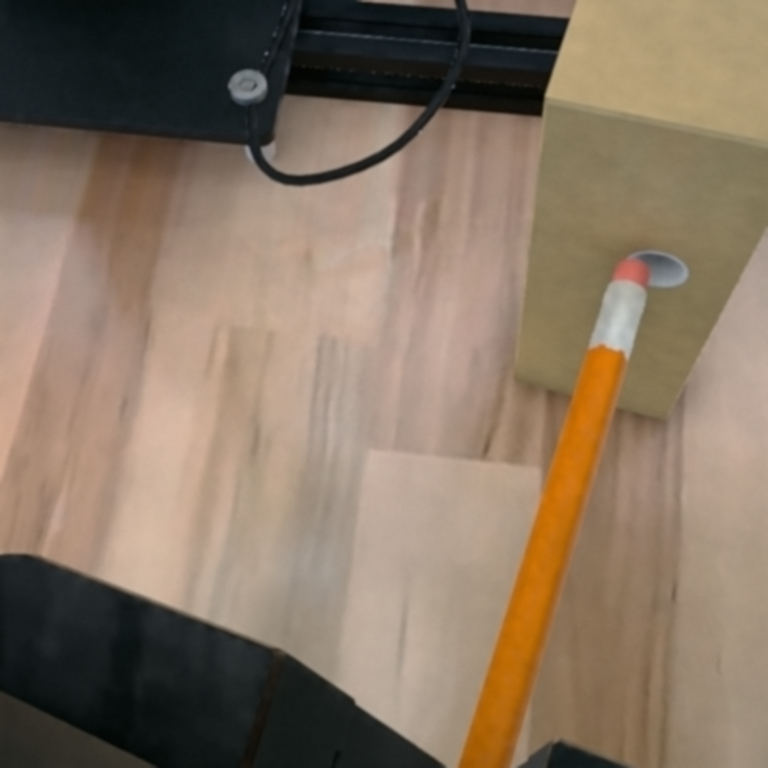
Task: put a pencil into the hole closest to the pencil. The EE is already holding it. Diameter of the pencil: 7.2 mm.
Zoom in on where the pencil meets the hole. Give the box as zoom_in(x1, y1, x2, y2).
zoom_in(518, 200, 768, 450)
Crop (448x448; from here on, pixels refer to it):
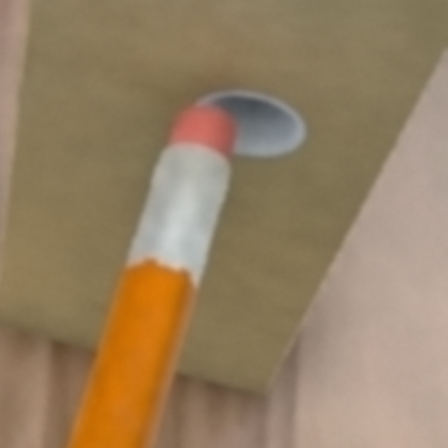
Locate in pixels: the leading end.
(208, 119)
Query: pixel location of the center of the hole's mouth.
(246, 124)
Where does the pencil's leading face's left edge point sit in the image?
(178, 112)
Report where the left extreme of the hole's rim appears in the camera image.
(195, 114)
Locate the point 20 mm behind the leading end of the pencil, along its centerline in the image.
(158, 287)
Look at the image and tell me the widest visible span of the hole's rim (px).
104
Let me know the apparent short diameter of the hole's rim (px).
55
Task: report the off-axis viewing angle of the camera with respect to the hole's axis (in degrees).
57
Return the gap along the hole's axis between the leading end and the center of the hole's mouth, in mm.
4
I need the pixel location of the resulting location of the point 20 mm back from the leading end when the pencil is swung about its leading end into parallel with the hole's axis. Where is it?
(163, 291)
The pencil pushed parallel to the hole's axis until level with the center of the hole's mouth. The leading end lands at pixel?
(216, 91)
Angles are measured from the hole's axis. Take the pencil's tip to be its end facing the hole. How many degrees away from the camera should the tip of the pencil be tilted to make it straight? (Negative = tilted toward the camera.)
-2°
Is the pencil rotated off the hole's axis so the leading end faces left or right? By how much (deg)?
2° right
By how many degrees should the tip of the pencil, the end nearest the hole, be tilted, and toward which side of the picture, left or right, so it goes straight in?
2° to the left
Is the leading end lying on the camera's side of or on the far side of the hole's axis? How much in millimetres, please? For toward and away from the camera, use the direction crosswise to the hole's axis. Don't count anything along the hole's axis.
5 mm to the camera's side
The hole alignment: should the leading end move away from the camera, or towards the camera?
away
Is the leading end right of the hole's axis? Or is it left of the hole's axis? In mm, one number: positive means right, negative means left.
-4
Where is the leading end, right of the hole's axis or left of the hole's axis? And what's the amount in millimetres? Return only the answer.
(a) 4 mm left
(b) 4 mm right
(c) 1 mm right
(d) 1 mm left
a
